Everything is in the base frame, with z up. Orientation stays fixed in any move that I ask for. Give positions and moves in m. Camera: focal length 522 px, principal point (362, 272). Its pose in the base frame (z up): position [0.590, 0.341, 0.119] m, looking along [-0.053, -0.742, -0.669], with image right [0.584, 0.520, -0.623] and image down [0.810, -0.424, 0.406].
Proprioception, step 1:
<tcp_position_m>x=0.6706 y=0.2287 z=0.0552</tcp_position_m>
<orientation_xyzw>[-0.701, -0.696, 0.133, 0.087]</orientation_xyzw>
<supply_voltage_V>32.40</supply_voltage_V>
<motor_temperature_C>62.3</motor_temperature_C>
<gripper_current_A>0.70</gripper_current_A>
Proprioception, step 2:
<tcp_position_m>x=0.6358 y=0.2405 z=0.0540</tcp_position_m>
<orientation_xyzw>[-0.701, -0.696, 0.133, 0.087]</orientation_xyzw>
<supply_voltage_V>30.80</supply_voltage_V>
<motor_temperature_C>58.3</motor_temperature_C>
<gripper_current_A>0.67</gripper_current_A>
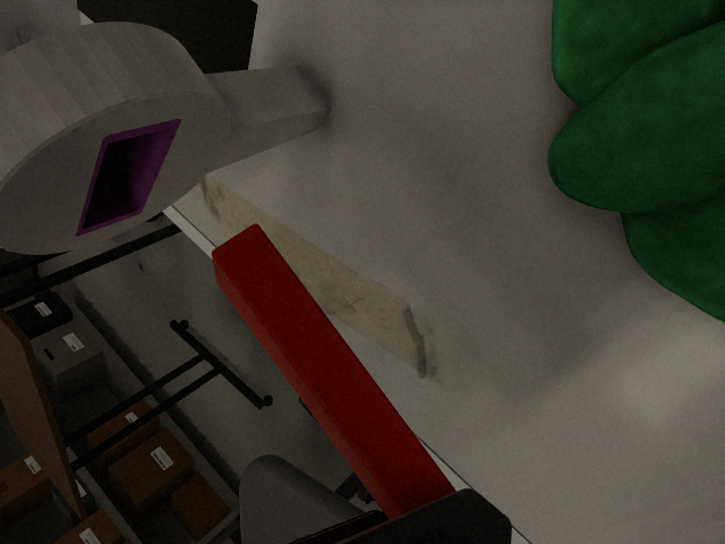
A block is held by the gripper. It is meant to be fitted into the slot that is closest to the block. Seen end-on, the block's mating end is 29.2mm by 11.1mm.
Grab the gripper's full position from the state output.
x=0.6358 y=0.2405 z=0.0540
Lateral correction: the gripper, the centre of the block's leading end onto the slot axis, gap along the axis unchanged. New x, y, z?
x=0.6358 y=0.2354 z=0.0627
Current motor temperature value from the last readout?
58.3 C
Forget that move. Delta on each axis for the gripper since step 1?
x=-0.0348 y=0.0118 z=-0.0012
